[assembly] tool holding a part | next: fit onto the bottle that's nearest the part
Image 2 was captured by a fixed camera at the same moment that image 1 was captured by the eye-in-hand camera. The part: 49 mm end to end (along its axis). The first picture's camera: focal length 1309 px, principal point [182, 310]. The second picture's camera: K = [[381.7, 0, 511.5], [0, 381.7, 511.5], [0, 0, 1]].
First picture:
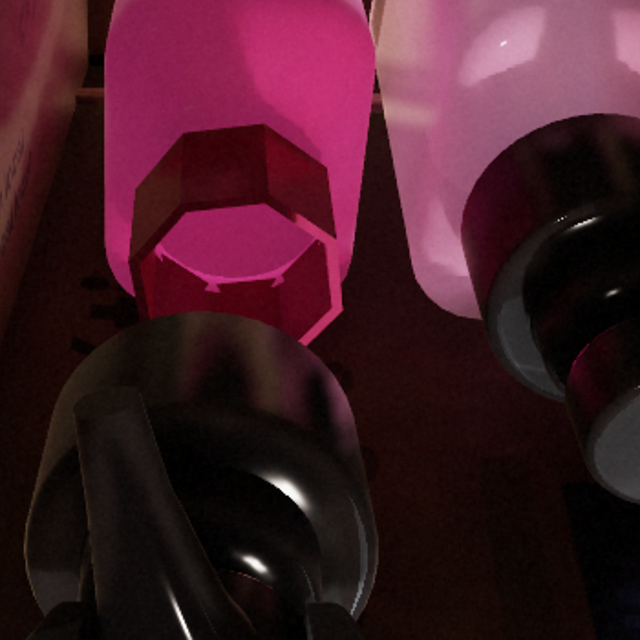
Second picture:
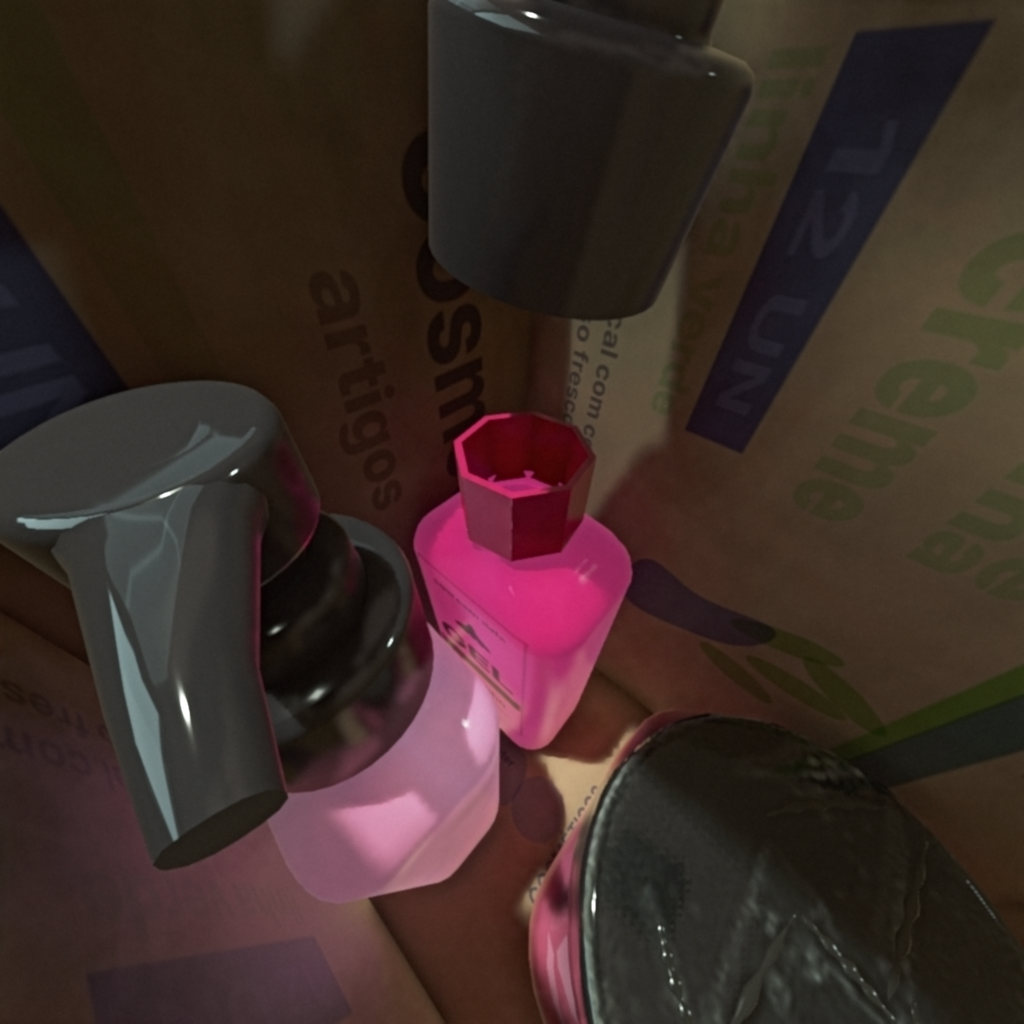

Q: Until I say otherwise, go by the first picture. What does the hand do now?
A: Tilt the part's tail end 12° away from the viewer, pivoting on its leading end. Move the part 4.2 mm to the right. Then guide it straight on.
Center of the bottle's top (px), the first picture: [236, 286]
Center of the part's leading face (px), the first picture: [202, 453]
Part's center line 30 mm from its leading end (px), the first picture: [200, 614]
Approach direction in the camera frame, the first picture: [0.02, -0.58, 0.81]
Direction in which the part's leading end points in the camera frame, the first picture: [0.02, -0.40, 0.92]
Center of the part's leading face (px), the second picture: [547, 257]
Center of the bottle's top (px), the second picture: [523, 448]
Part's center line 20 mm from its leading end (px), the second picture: [592, 55]
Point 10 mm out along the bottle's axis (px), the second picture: [525, 405]
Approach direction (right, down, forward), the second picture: [-0.01, 0.69, 0.72]
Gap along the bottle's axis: 33.1 mm
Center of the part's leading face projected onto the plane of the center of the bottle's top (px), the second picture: [535, 439]
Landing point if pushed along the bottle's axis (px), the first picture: [205, 287]
